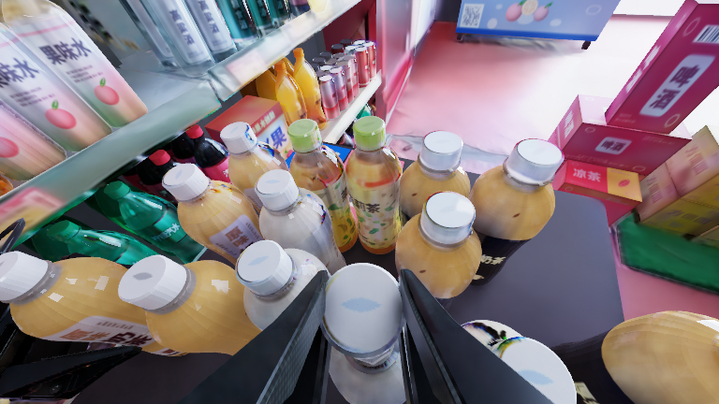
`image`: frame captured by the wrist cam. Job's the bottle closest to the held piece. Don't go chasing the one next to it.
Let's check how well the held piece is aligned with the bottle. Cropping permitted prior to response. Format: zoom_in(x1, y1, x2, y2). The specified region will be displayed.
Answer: zoom_in(280, 254, 430, 404)
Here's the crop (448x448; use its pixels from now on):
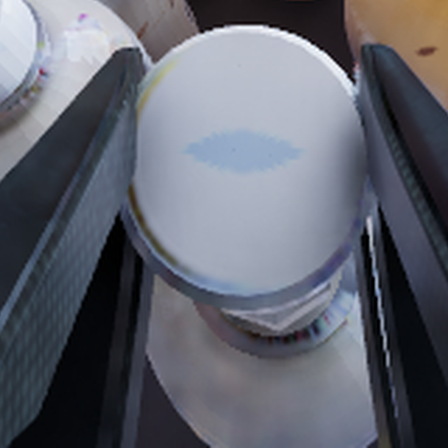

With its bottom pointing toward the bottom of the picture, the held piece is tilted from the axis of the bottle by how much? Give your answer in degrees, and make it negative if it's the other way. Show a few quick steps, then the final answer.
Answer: Bottom at (251, 177)
10 mm back along its center line: (247, 164)
If it were straight, that would be at (246, 158)
The difference has a component of 6.3 px toward the bottom of the picture
At about 8.55 px/mm, that's 6.3 / 8.55 = 0.7 mm
Its top leans asin(0.7 / 10) = 4° that way, so its bottom points toward the top of the picture
Answer: -4

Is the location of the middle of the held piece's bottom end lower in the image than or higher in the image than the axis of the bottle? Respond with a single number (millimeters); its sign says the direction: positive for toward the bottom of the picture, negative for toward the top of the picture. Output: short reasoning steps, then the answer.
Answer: Bottom at (251, 177), bottle at (267, 232)
Gap along the axis ≈ 30.5 mm
Pushed straight on, it lands at (263, 222)
Its miss has a component of 9.6 px toward the top of the picture
Scale that way ≈ 6.65 px/mm
Offset = 9.6 / 6.65 = 1.4 mm
Answer: -1.4
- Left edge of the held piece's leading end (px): (138, 180)
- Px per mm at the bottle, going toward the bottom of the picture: 6.7
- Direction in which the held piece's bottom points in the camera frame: [0.07, 0.55, 0.83]
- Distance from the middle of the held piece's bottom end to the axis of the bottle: 1.6 mm
